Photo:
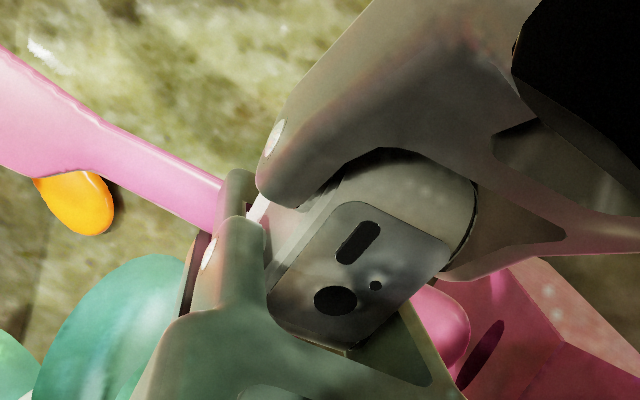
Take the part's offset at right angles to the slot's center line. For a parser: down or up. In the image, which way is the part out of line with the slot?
down
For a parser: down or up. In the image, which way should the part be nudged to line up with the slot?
up
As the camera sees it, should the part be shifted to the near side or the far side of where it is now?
the far side
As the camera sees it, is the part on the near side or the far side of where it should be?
the near side
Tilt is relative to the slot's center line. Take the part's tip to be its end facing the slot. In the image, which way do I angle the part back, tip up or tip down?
Tip up
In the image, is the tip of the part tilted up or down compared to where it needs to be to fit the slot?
down
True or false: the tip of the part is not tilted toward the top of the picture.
True
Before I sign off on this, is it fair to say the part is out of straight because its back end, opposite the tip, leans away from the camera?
No
